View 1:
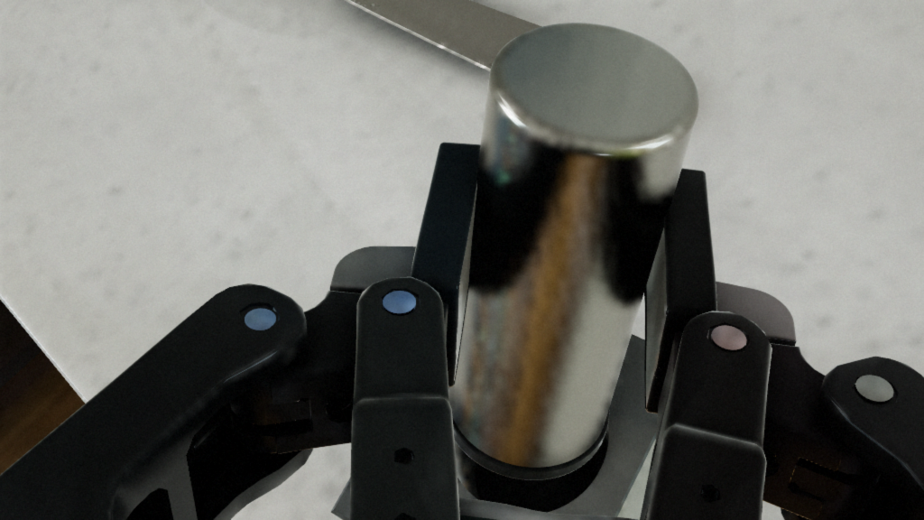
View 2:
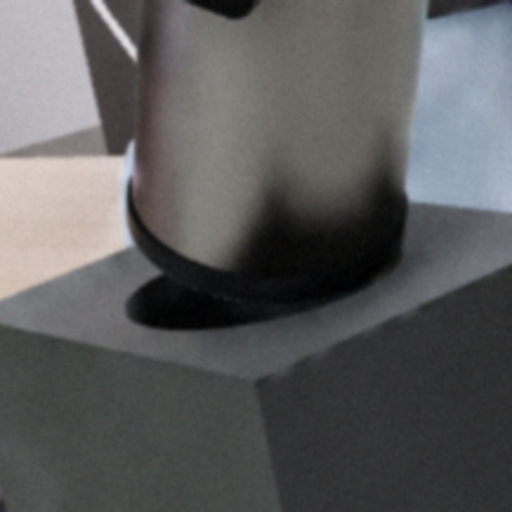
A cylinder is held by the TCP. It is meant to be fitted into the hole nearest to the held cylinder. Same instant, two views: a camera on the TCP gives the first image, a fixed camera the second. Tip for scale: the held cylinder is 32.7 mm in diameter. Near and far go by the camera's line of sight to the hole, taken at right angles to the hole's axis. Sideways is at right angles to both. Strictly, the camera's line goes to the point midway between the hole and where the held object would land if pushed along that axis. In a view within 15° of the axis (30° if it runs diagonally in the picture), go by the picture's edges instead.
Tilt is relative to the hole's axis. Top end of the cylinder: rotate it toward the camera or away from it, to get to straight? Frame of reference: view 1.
Toward
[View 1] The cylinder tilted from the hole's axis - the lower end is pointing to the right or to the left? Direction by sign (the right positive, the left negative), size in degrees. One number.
-21
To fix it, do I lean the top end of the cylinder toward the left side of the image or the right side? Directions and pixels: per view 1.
Left side
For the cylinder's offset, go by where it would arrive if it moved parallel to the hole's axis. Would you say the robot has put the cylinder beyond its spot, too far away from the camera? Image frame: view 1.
Yes
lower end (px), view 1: [525, 411]
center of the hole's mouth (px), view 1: [526, 432]
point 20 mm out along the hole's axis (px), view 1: [514, 406]
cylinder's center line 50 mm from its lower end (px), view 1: [563, 232]
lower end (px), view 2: [265, 219]
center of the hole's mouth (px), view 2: [262, 279]
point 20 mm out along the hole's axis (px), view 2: [227, 117]
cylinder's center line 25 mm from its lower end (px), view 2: [279, 35]
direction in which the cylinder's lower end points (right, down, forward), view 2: [0.01, 0.74, 0.67]
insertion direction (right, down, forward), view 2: [0.23, 0.91, 0.33]
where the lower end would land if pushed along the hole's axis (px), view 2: [278, 279]
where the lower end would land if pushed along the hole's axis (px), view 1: [529, 421]
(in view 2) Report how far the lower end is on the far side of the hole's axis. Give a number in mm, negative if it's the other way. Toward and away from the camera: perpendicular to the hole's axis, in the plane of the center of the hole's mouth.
-1.6
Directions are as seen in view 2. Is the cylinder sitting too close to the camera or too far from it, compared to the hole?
Too close
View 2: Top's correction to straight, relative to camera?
22° away from the camera.
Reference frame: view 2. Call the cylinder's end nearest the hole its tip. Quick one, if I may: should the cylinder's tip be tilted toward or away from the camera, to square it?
Toward
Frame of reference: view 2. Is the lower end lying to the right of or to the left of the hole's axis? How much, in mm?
right, 1.8 mm
